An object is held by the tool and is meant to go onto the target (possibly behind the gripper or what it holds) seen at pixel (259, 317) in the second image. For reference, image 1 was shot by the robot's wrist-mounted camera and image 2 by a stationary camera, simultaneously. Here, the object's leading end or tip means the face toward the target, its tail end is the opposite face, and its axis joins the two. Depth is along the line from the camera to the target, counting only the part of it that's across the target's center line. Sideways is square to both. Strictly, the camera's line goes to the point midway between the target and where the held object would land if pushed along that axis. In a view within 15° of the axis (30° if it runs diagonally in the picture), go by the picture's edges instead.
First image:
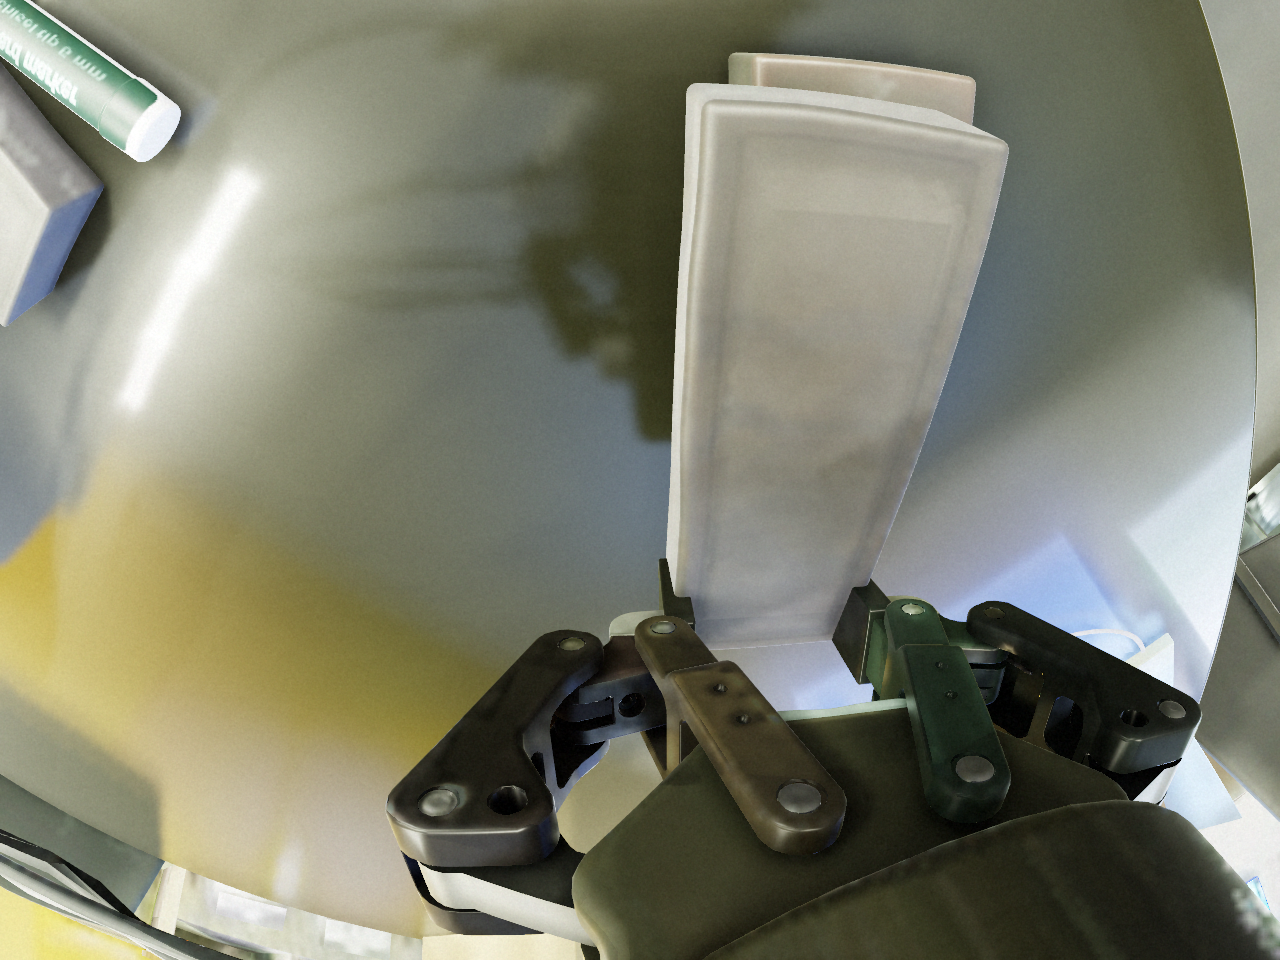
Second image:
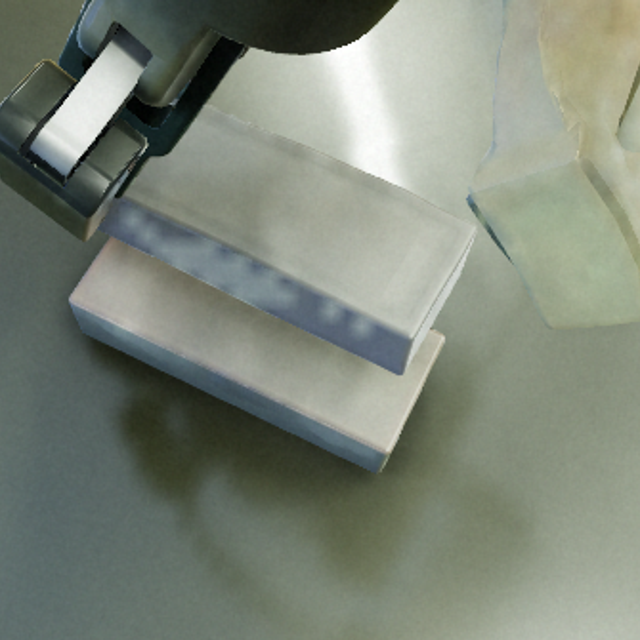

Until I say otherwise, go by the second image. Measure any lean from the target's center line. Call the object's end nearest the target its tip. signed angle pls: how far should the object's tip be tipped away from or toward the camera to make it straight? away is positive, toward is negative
+3.8°
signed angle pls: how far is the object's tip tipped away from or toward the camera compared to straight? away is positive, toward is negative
-3.8°
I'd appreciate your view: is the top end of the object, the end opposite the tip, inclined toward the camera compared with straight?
No
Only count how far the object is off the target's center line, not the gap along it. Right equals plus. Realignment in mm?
-0.6 mm
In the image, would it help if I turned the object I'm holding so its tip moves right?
No
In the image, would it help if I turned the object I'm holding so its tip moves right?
No
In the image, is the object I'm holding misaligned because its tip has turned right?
Yes
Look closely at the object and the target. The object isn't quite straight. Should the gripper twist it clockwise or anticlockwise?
anticlockwise
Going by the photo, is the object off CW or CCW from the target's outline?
It's off 2.8° CW.
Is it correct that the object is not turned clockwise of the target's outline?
No
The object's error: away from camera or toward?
Away from the camera.
